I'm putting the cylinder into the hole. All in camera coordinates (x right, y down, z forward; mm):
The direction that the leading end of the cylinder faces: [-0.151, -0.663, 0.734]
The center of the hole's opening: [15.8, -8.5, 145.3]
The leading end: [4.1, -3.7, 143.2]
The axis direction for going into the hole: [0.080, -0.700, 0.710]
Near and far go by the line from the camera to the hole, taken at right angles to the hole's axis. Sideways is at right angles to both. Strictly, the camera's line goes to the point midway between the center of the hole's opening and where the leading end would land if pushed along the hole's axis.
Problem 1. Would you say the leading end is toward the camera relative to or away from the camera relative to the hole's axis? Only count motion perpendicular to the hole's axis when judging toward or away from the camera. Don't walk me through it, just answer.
away

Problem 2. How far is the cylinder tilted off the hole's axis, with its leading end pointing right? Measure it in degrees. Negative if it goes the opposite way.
-13

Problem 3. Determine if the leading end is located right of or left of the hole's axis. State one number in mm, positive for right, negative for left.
-11.4

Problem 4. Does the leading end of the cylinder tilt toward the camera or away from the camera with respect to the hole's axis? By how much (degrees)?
away, 2 degrees
